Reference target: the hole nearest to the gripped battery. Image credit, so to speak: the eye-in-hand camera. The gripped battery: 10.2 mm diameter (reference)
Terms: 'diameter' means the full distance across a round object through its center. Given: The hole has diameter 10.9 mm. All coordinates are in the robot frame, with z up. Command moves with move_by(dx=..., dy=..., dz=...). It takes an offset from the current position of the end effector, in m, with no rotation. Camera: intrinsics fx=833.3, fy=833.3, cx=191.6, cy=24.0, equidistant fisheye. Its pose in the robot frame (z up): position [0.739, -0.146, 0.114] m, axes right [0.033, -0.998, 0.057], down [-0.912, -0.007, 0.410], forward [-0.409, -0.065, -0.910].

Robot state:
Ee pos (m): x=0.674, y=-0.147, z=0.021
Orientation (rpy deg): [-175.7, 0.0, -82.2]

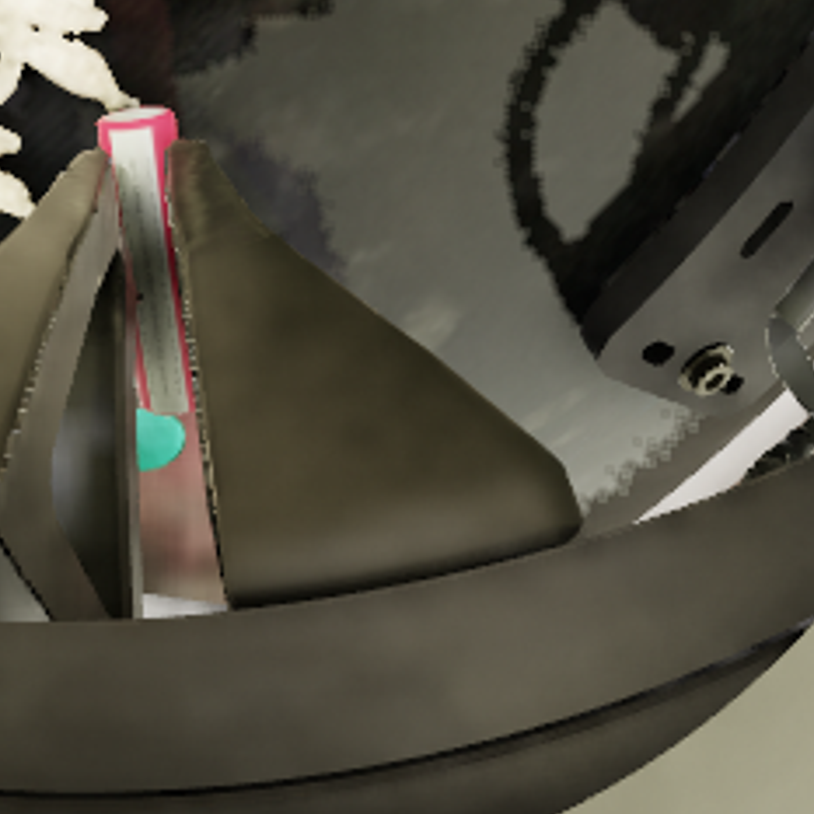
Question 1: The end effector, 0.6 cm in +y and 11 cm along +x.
move_by(dx=0.110, dy=0.006, dz=0.000)
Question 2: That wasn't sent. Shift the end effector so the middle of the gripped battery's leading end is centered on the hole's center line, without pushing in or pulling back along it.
move_by(dx=-0.001, dy=0.005, dz=0.004)
